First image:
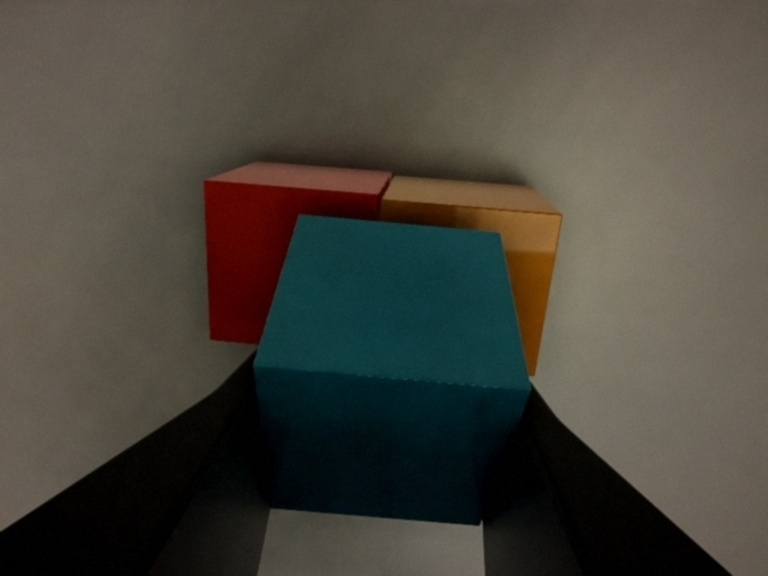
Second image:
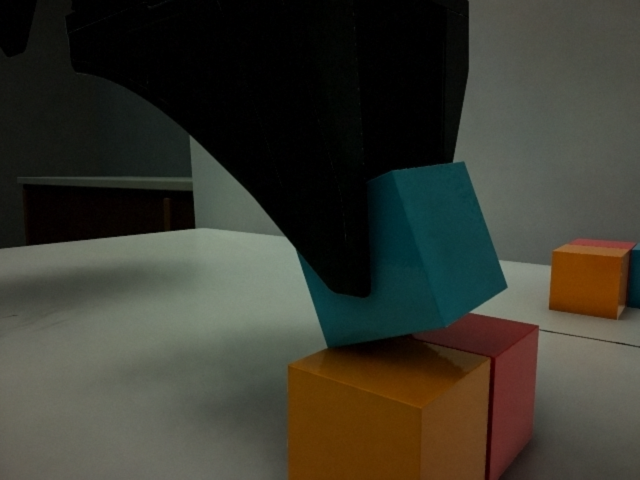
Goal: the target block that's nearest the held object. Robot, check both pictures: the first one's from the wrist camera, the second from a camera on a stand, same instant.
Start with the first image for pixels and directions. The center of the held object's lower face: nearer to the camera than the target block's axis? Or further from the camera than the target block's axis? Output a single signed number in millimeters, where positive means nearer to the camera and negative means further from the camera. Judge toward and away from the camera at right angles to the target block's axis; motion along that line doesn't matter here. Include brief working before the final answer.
The first image: leading end at (391, 298), target block at (461, 291)
The second image: leading end at (418, 318), target block at (391, 360)
Let g be the gap along the axis, d the offset away from the first image's camera, and s the offset to the right in the first image
s ≈ -15.5 mm
In the first image it looks -0.2 mm out along the axis: 0.33 g + 0.93 d + 0.17 s = -0.2
In the second image it looks 12.6 mm out along the axis: 0.94 g + 0.17 d - 0.31 s = 12.6
Solving: g = 8.4 mm, d = -0.3 mm
Answer: 0.3
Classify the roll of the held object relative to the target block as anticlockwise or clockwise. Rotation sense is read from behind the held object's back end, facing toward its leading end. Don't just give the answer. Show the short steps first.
Across its leading end, its midline runs from (300, 290) to (481, 307)
Matched to the target block, that would run from (300, 293) to (482, 304)
So it's rolled about 2° clockwise
Answer: Clockwise
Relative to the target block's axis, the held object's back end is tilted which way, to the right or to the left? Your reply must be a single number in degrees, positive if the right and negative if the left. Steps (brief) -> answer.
Leading end at (391, 298)
30 mm back along its center line: (385, 409)
If it were straight, that would be at (377, 359)
The difference has a component of 8.3 px to the right
At about 5.77 px/mm, that's 8.3 / 5.77 = 1.4 mm
Its back end leans asin(1.4 / 30) = 3° that way, so its leading end points to the left
Answer: 3
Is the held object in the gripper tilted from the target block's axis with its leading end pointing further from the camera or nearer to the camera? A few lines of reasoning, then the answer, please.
If it were straight, the held object would be seen about 20° from end-on
It's seen about 41° from end-on
Its back end leans 41 - 20 = 21° further from the camera, so its leading end points nearer to the camera
Answer: Nearer
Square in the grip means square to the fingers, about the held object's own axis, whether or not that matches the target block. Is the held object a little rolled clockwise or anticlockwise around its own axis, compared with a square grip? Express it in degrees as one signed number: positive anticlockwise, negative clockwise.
-2
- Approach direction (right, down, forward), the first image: [0.09, -0.32, 0.94]
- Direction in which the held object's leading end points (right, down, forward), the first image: [0.05, -0.64, 0.77]
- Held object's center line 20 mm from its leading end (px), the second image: (397, 252)
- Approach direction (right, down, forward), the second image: [0.00, 0.99, 0.13]
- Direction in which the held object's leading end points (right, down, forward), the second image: [0.31, 0.95, -0.05]
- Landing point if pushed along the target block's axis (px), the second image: (418, 345)
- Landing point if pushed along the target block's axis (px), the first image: (394, 286)
